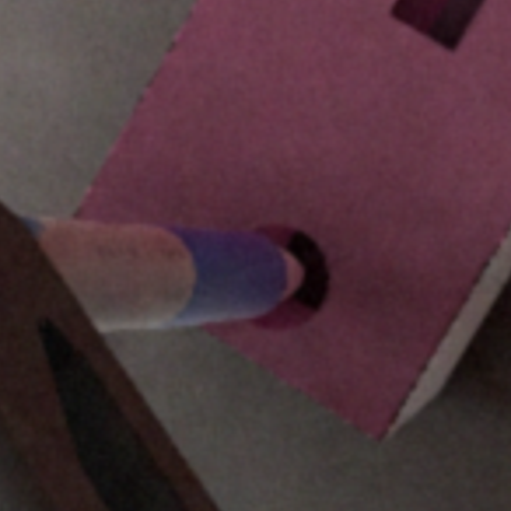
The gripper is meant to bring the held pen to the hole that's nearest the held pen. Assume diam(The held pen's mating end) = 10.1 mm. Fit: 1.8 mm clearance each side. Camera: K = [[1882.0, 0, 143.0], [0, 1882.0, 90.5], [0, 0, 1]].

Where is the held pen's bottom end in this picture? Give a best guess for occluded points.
(287, 273)
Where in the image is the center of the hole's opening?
(276, 277)
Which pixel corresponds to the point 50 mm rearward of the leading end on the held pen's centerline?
(176, 274)
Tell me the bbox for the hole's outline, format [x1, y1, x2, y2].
[224, 224, 328, 330]
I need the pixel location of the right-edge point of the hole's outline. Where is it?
(329, 278)
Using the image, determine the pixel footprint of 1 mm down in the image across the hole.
7.7
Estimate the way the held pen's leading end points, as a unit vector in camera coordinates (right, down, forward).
[0.30, 0.09, 0.95]
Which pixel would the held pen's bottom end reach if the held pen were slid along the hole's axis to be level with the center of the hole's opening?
(291, 272)
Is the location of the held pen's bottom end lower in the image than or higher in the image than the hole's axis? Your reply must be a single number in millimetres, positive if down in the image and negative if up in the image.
-0.6
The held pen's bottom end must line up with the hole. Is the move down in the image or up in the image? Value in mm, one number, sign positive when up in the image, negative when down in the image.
-0.6
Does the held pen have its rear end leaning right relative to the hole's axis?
no
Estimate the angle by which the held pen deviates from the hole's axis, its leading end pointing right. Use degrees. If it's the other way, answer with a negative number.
2
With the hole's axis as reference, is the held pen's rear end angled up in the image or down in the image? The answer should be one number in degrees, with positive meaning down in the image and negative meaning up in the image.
-3
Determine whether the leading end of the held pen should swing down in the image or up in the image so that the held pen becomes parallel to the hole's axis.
up
